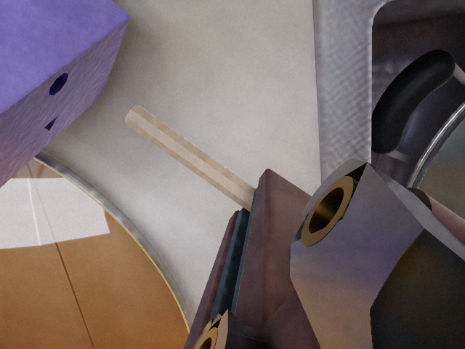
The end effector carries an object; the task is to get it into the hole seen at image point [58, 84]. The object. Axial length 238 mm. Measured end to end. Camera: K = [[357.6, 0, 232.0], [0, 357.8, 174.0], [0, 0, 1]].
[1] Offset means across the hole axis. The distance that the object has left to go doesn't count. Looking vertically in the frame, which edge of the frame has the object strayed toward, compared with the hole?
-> The top edge
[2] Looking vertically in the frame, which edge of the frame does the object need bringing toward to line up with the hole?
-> The bottom edge
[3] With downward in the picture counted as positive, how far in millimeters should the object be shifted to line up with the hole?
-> +6 mm
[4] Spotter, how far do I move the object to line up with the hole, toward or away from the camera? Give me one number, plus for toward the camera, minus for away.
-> -13 mm
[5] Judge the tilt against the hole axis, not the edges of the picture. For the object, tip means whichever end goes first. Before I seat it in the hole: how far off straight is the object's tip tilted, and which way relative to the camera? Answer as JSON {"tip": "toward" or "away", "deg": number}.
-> {"tip": "away", "deg": 13}
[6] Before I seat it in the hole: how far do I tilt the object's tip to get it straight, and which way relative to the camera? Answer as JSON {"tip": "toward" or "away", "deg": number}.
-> {"tip": "toward", "deg": 13}
